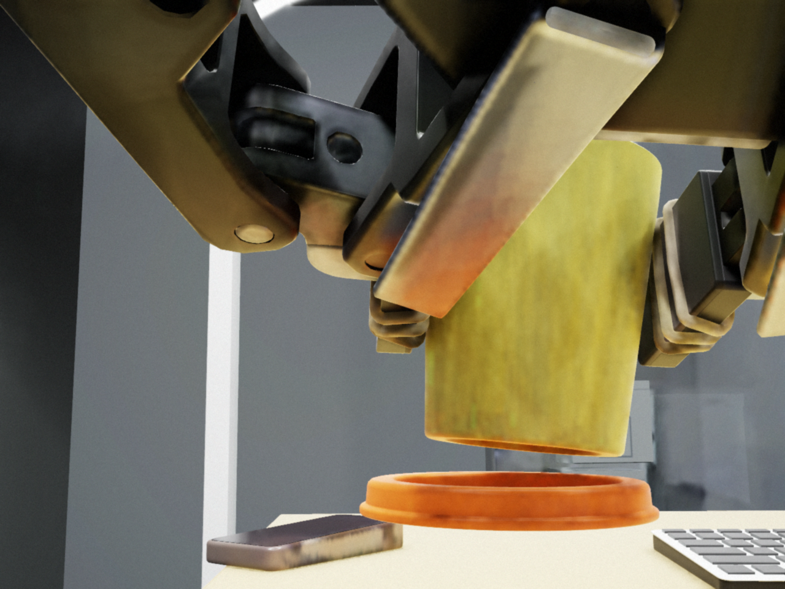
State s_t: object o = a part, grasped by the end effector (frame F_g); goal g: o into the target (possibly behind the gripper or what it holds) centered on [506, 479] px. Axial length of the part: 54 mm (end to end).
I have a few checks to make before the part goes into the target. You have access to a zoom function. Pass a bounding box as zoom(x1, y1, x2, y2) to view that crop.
zoom(260, 130, 700, 570)
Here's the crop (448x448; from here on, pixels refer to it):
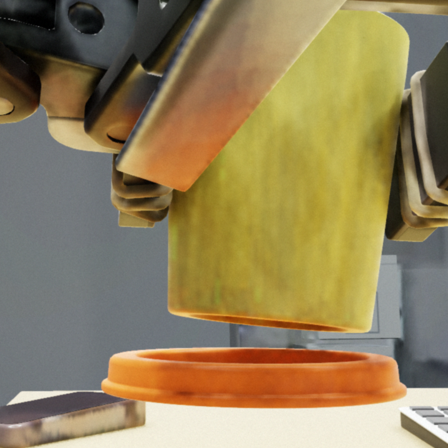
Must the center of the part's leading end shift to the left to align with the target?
Yes
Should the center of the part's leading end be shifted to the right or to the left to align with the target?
Left
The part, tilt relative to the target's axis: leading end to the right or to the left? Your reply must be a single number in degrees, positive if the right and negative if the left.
-6
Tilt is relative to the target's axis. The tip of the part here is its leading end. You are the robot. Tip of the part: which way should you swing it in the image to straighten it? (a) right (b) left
a
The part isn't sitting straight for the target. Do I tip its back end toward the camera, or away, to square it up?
Toward
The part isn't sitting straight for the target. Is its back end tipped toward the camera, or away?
Away
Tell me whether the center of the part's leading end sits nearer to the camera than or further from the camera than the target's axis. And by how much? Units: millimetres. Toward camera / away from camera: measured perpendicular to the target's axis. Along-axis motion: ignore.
Unclear from this view: probably between 2.0 mm further and 14.0 mm further. I'd look again from closer, or from another side.
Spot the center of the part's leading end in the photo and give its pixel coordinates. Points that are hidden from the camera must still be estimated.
[267, 323]
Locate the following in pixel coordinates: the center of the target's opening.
[250, 356]
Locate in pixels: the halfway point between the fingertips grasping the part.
[271, 189]
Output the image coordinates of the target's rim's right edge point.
[367, 356]
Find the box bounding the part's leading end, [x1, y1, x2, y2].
[167, 312, 371, 333]
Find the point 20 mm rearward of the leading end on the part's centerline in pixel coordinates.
[274, 214]
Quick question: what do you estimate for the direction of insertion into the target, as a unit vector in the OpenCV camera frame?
[0.01, 0.99, -0.15]
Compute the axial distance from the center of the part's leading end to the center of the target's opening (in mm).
5.5 mm
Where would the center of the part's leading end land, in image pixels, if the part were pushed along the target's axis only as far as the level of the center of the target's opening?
[268, 354]
